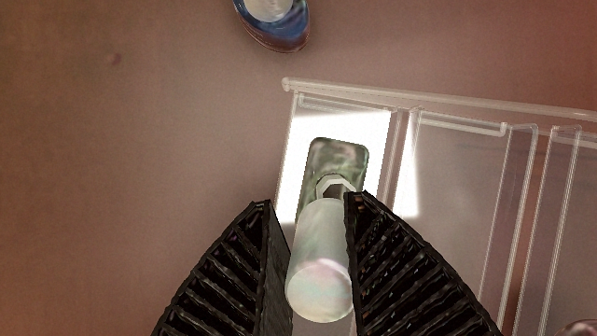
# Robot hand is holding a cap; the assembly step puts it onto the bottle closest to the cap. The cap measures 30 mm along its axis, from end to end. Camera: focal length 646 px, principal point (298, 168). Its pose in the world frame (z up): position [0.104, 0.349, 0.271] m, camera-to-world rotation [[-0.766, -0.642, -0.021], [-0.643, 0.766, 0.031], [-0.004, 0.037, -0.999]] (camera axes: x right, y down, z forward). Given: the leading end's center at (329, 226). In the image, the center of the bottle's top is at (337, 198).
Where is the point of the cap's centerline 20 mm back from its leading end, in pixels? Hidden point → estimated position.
(324, 269)
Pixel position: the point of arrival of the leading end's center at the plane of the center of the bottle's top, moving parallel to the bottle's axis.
(324, 213)
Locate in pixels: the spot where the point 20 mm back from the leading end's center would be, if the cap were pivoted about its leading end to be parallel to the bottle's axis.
(333, 238)
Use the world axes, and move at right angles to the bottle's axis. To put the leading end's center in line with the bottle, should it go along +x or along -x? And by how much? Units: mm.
0.1 mm +x
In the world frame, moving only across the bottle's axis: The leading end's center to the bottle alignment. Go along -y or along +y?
-y
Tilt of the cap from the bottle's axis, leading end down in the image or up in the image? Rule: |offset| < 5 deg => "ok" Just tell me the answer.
up
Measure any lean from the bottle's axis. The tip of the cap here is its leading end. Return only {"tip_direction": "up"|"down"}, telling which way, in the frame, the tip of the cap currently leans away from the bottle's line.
{"tip_direction": "up"}
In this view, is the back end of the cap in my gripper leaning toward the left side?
Yes
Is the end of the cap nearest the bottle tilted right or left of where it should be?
right
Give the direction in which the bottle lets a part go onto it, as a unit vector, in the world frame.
[0.00, 0.00, -1.00]
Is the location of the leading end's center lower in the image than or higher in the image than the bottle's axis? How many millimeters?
4.7 mm lower
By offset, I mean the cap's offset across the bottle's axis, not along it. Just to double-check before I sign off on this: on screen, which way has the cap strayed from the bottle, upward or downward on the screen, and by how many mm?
Downward, 4.7 mm
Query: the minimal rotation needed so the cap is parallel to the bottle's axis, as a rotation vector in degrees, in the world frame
[20, 9, 0]
